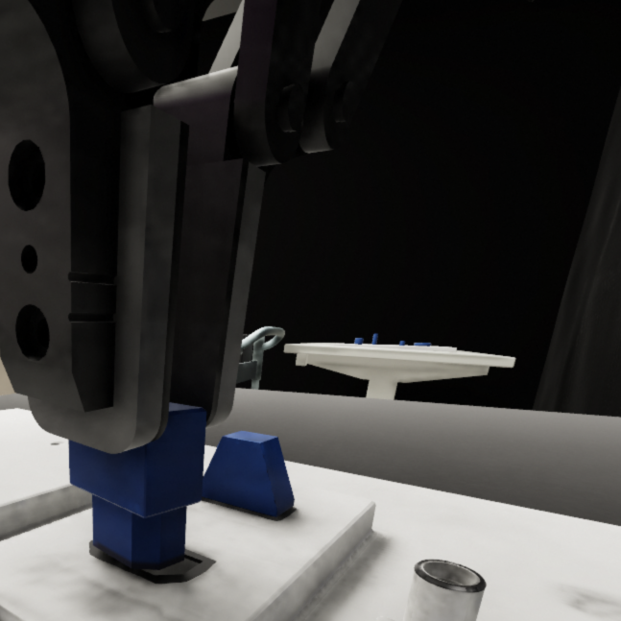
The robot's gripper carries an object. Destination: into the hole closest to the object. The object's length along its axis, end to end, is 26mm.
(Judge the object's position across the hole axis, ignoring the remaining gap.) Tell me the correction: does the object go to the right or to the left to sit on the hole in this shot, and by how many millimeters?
To the right, 2.6 millimeters

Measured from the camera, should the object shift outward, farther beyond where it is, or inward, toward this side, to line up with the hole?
Outward

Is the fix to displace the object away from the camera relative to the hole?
Yes

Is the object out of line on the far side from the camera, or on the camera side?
On the camera side, 2.1 mm.
